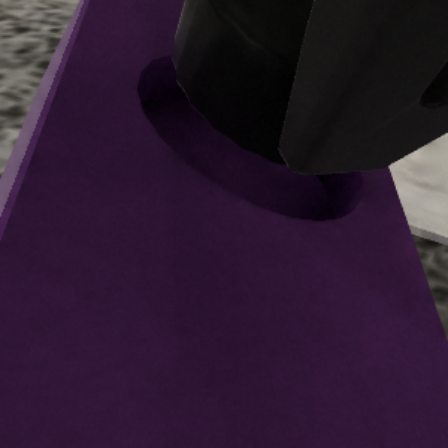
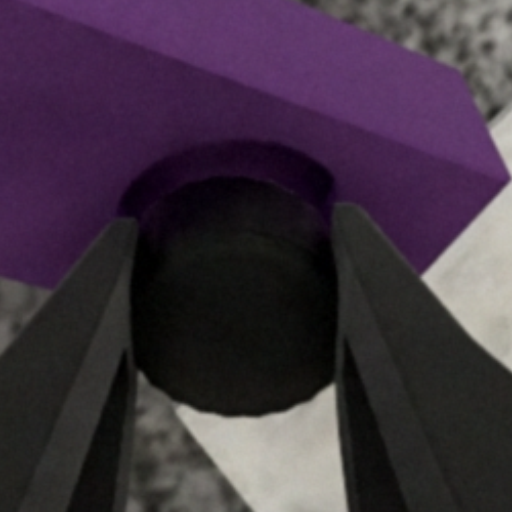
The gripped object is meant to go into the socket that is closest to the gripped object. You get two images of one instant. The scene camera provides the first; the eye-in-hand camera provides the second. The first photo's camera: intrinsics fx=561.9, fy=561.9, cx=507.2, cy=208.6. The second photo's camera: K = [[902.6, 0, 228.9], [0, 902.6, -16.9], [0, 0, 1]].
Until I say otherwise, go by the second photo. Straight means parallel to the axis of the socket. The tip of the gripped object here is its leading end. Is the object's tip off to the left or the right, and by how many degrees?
The right, 4°

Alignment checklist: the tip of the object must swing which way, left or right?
left

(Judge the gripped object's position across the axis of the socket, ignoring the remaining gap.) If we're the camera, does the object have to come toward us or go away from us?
away from us

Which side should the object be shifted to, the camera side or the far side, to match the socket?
The far side, 1.6 mm.

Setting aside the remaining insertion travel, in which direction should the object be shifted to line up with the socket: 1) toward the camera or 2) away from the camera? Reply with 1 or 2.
2

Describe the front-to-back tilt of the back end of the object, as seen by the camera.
Leaning toward the camera

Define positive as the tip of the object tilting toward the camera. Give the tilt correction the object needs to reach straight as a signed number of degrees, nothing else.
14
